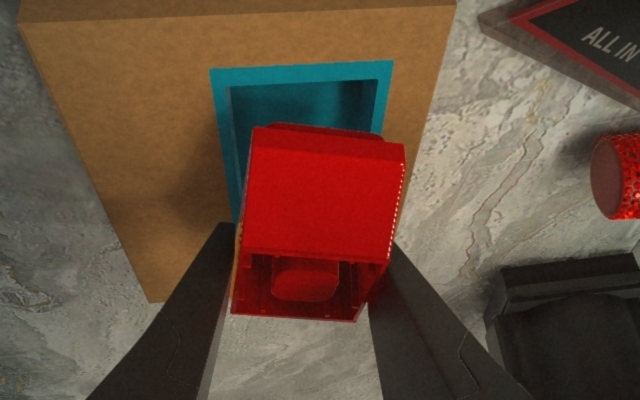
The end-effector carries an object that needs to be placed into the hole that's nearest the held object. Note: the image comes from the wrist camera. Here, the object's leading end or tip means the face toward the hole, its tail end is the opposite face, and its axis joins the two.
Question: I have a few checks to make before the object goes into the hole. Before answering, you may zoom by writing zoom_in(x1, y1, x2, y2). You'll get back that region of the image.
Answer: zoom_in(90, 40, 440, 390)
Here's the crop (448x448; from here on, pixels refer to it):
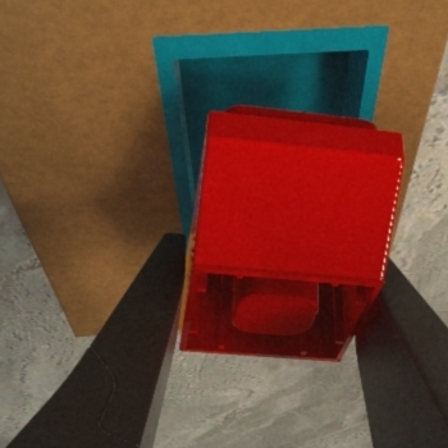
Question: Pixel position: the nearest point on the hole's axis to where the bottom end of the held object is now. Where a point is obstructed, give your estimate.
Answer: (274, 208)
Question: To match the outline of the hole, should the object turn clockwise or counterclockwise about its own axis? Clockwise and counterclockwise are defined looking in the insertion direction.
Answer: counterclockwise
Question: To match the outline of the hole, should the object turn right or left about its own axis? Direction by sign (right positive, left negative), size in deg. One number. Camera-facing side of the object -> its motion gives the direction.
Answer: -9
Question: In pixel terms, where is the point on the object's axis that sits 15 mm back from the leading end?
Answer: (274, 275)
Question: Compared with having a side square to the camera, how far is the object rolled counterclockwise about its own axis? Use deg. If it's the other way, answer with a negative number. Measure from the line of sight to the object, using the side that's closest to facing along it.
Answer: -9
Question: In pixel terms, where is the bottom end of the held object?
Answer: (275, 208)
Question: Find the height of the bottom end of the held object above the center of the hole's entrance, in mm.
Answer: 10
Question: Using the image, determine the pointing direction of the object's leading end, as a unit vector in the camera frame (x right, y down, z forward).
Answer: [-0.01, -0.82, 0.57]
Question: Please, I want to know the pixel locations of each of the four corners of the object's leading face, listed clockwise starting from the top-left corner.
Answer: (224, 100), (382, 119), (312, 287), (193, 277)
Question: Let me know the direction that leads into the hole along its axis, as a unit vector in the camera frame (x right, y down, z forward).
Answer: [-0.10, -0.84, 0.54]
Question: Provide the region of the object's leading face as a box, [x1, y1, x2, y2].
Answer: [193, 100, 382, 287]
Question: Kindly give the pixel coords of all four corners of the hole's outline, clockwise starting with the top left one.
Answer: (172, 59), (369, 49), (339, 243), (198, 253)
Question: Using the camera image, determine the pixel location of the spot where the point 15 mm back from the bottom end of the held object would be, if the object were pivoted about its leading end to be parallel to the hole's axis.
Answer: (282, 277)
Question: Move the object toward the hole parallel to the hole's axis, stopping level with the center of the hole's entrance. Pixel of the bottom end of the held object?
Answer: (271, 168)
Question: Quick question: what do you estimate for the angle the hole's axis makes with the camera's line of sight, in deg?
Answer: 55
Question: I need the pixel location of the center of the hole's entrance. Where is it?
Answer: (270, 167)
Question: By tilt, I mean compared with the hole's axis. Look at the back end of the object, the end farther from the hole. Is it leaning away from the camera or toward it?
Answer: Toward it
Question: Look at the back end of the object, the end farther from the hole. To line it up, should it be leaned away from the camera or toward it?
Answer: Away
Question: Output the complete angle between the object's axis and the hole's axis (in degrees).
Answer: 6
